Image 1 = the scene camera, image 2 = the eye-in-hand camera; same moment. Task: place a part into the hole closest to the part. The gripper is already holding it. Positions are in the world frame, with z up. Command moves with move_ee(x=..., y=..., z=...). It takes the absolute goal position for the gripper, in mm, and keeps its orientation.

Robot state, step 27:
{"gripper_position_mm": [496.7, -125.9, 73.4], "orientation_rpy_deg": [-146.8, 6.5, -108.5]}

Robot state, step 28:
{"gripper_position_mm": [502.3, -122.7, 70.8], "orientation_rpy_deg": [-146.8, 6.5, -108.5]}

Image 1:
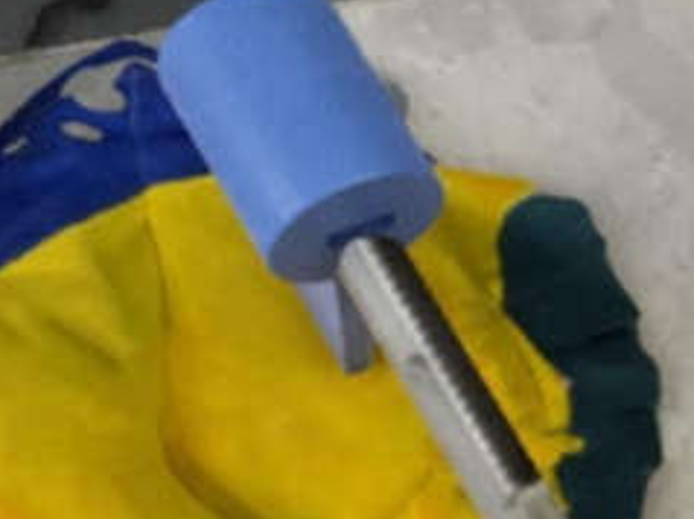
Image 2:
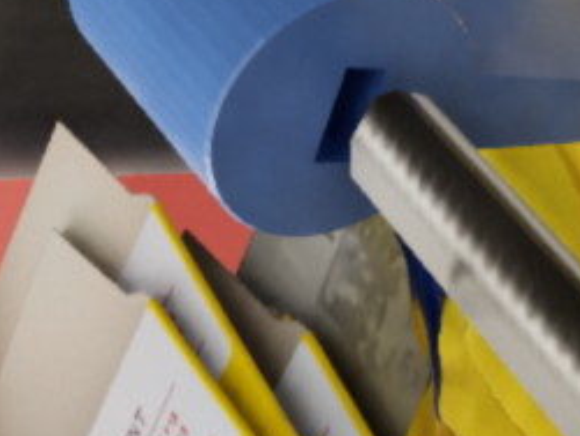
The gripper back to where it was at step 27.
move_ee(x=496.7, y=-125.9, z=73.4)
